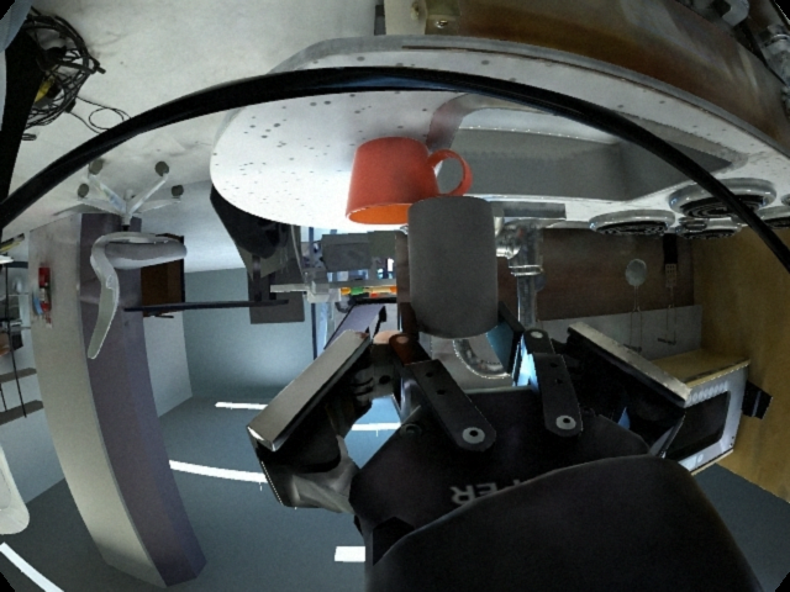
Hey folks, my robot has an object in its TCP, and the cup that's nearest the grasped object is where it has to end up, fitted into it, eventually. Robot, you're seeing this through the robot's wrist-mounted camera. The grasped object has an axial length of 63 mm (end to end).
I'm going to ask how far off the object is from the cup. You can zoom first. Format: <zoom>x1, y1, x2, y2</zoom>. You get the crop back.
<zoom>250, 70, 660, 480</zoom>
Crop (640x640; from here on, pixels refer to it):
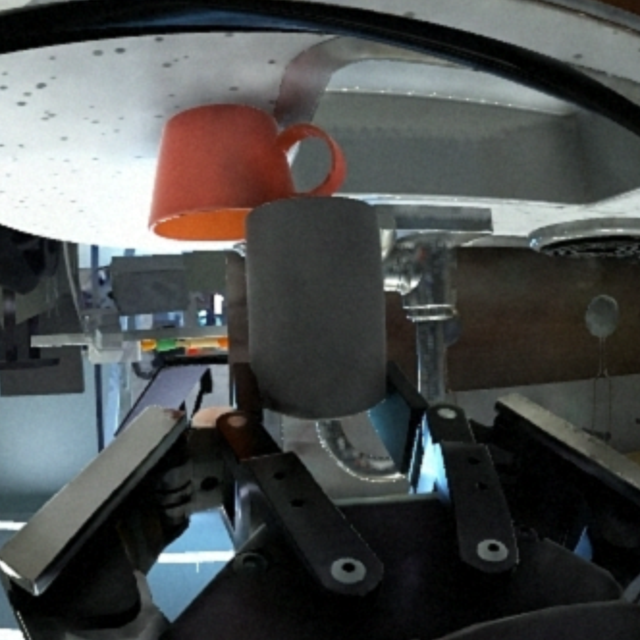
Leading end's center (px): [311, 216]
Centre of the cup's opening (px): [225, 228]
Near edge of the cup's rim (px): [217, 211]
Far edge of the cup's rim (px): [231, 241]
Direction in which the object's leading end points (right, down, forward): [-0.03, -1.00, 0.03]
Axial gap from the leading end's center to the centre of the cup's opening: 3 mm
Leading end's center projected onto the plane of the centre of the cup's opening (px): [310, 205]
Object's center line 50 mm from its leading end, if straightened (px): [320, 372]
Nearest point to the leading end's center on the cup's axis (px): [225, 237]

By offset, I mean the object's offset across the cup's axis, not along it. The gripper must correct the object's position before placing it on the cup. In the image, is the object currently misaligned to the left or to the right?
To the right

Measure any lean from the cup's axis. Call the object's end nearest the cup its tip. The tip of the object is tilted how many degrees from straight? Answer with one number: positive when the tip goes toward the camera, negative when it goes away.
-3°

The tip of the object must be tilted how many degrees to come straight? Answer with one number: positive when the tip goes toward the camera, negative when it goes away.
+3°

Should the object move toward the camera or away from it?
away
